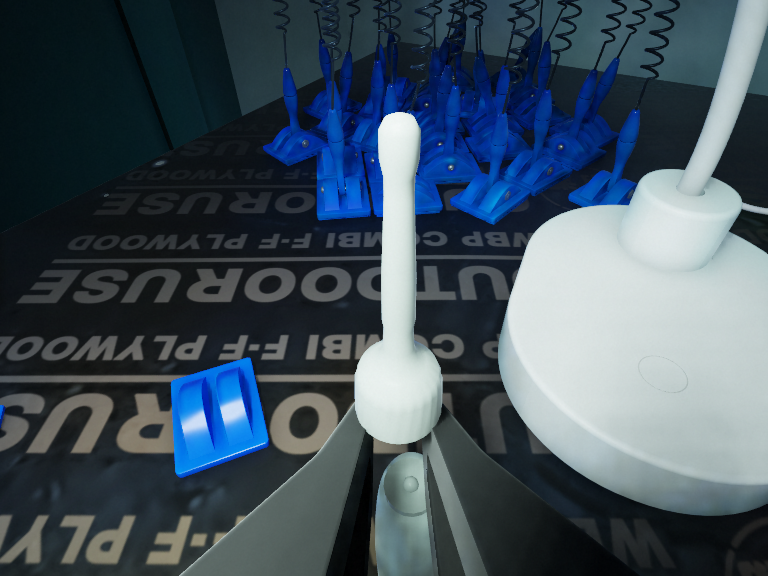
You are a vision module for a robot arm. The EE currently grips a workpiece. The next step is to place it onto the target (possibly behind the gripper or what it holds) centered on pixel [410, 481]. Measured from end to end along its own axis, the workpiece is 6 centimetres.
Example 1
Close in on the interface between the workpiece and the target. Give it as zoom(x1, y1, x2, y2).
zoom(290, 270, 510, 490)
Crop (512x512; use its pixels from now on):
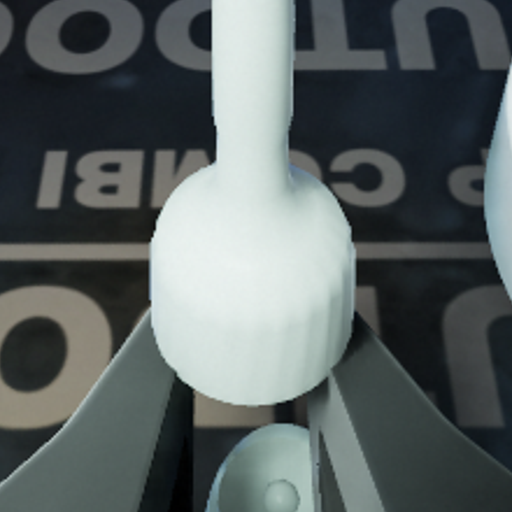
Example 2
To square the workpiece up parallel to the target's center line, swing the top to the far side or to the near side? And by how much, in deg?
2° to the near side
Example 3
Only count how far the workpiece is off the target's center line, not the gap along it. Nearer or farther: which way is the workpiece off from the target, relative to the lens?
Farther
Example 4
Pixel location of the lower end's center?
(251, 314)
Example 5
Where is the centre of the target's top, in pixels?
(281, 492)
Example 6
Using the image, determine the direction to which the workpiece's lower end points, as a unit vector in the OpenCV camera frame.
[0.02, 0.75, 0.66]
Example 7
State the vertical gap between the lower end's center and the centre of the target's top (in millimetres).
27.1
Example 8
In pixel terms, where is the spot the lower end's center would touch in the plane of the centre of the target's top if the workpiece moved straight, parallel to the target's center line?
(250, 450)
